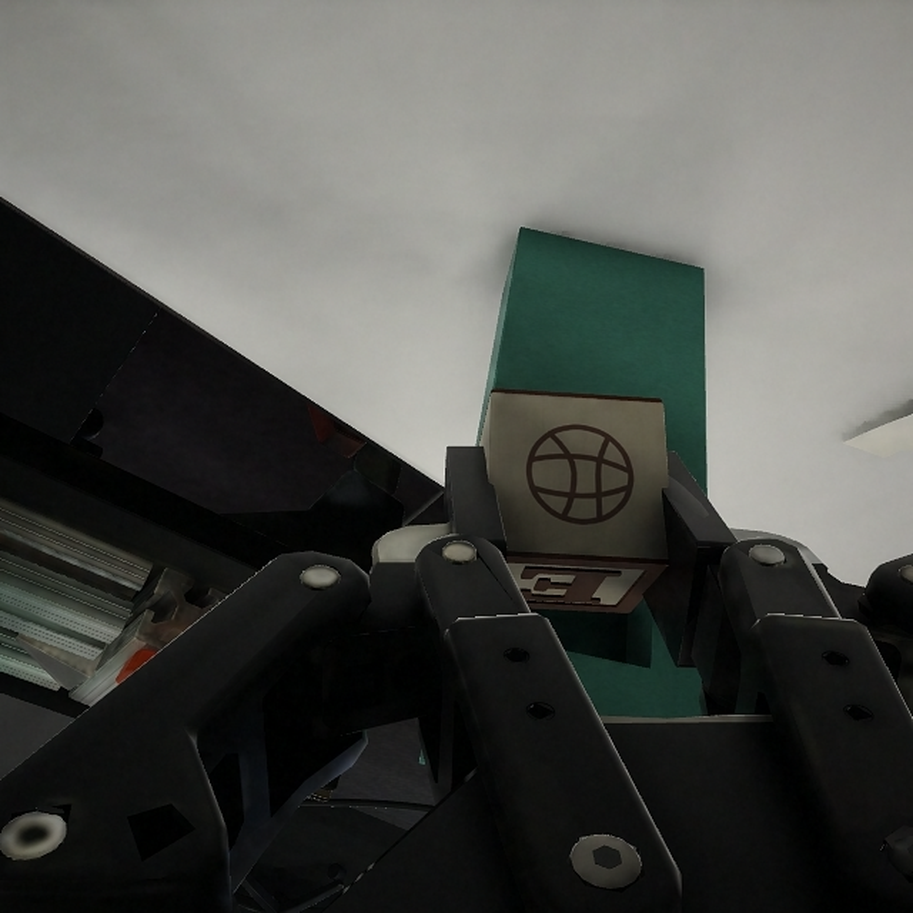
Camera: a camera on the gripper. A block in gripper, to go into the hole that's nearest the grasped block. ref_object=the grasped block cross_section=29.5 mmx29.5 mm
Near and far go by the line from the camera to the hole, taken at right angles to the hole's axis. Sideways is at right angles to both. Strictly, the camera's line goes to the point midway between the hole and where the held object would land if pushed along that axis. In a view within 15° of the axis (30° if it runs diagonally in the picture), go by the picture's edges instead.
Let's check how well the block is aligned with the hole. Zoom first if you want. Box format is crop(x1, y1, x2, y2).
crop(320, 330, 760, 770)
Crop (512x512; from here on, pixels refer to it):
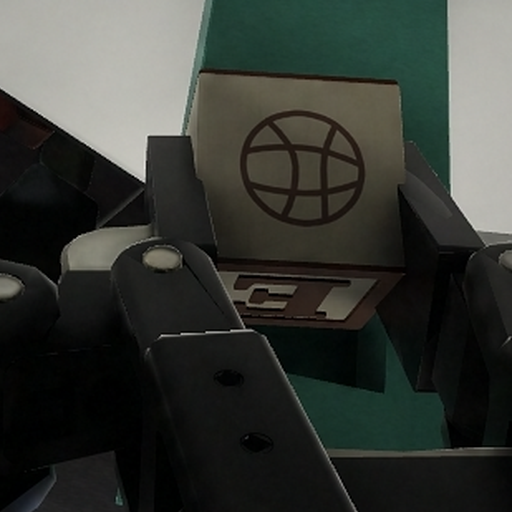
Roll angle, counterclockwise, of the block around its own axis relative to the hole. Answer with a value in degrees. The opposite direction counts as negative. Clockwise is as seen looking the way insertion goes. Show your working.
Across its leading end, its midline runs from (178, 232) to (357, 242)
Matched to the hole, that would run from (179, 220) to (356, 254)
So it's rolled about 8° counterclockwise
So: 8
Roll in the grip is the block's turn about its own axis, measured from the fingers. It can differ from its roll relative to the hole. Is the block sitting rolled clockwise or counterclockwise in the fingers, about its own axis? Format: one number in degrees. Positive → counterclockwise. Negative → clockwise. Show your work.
Across its leading end, its midline runs from (178, 232) to (357, 242)
Square in the fingers, that would run from (178, 236) to (357, 238)
So it's rolled about 3° clockwise
So: -3
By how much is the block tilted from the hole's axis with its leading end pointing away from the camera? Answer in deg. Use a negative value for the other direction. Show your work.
If it were straight, the block would be seen about 36° from end-on
It's seen about 22° from end-on
Its back end leans 36 - 22 = 14° toward the camera, so its leading end points away from the camera
So: 14
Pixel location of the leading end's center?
(268, 237)
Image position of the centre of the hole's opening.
(300, 294)
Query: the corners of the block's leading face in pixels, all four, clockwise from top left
(180, 150), (353, 160), (361, 330), (176, 320)
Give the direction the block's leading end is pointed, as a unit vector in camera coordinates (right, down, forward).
[-0.07, 0.41, 0.91]
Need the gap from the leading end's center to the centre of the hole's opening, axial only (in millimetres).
12.4 mm
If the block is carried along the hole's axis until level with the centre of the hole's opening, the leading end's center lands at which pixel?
(251, 275)
